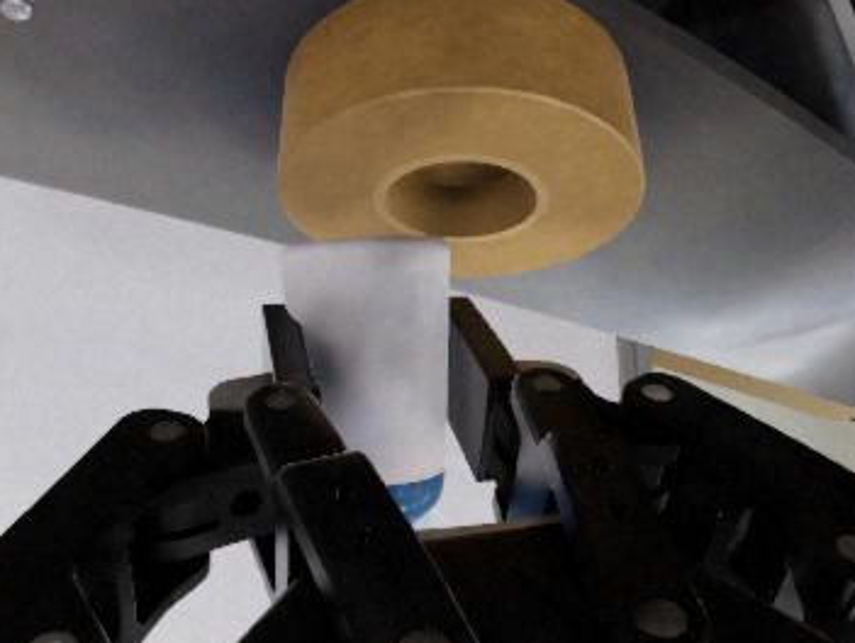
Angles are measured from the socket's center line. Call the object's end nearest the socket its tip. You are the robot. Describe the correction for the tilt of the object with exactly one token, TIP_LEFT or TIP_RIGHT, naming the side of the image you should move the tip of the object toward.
TIP_RIGHT

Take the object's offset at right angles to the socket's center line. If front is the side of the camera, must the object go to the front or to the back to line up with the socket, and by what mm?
To the back, 18 mm.

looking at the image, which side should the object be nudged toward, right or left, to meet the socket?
right

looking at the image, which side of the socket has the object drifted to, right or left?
left

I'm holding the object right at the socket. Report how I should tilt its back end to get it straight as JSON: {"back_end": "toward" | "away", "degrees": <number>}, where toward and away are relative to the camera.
{"back_end": "toward", "degrees": 22}

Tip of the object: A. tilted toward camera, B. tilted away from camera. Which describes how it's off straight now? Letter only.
A

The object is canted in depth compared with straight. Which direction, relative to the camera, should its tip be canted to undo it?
Away from the camera
